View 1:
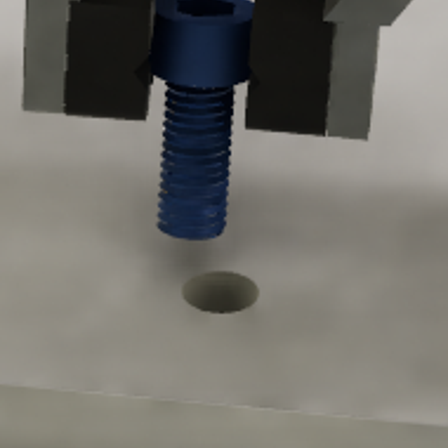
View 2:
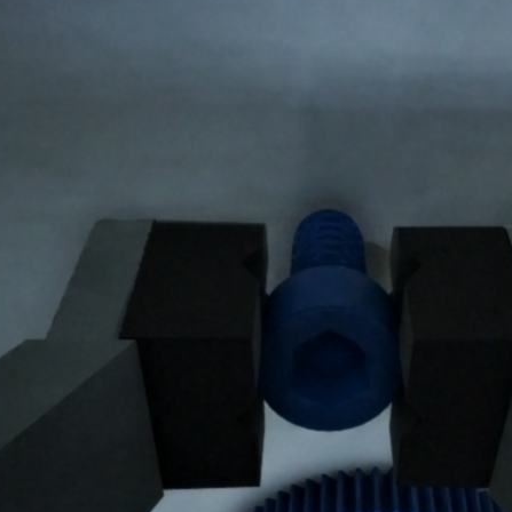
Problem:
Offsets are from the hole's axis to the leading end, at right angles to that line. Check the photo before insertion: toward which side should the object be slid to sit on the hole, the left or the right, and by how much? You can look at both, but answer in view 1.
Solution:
The right, 3.6 mm

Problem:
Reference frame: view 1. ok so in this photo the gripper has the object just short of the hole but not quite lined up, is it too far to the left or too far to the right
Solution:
too far to the left

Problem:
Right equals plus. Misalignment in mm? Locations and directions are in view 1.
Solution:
-3.6 mm

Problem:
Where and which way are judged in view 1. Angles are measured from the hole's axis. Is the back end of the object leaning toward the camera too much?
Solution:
No

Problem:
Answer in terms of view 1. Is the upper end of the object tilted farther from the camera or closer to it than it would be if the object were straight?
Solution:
farther

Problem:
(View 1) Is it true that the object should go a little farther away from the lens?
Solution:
No

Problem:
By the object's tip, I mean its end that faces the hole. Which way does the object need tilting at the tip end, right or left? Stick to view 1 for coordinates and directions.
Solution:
Right
